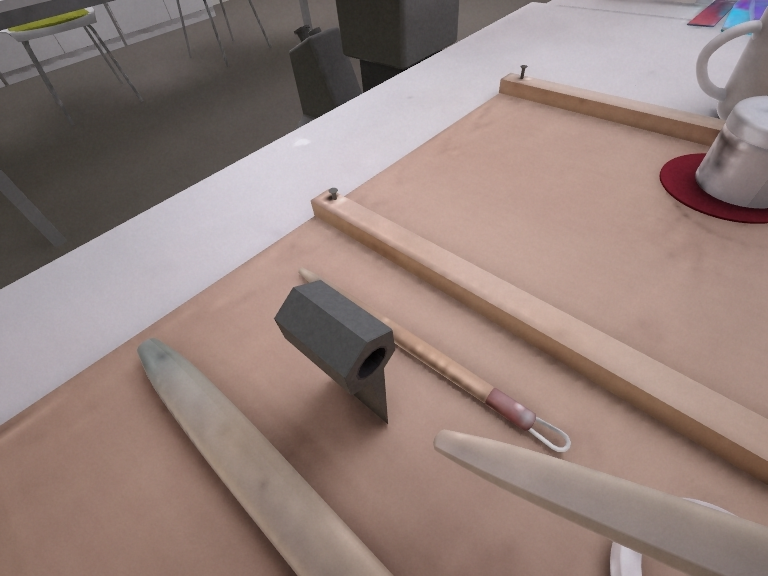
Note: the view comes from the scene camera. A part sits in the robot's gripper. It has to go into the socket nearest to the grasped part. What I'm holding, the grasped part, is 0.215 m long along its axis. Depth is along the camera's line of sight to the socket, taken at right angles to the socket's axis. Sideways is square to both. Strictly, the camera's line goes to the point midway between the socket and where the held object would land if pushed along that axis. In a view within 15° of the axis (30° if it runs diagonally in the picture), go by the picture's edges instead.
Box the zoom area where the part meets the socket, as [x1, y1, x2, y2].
[240, 196, 620, 576]
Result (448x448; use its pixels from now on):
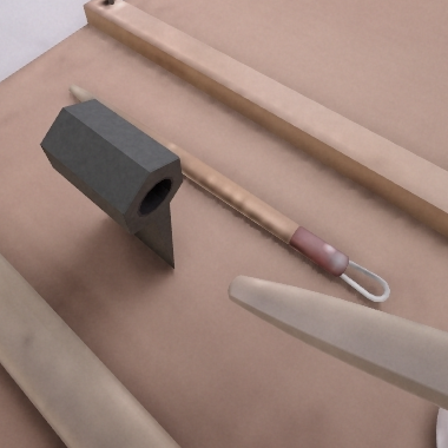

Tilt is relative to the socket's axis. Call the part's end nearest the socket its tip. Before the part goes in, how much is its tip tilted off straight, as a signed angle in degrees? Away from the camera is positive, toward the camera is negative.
+18°

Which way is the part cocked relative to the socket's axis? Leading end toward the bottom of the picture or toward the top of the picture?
down

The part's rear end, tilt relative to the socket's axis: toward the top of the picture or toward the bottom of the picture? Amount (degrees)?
up, 17 deg

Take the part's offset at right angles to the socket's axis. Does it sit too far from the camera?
No.

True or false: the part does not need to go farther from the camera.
False
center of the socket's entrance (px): [156, 196]
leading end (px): [232, 286]
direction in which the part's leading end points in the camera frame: [-0.77, -0.08, 0.64]
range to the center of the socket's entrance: 14.6 cm
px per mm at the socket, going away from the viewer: 1.3
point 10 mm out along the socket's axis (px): [179, 214]
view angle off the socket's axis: 66 deg

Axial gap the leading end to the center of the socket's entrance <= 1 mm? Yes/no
no
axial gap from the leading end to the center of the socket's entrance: 3.54 cm
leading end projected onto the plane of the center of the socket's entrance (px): [140, 211]
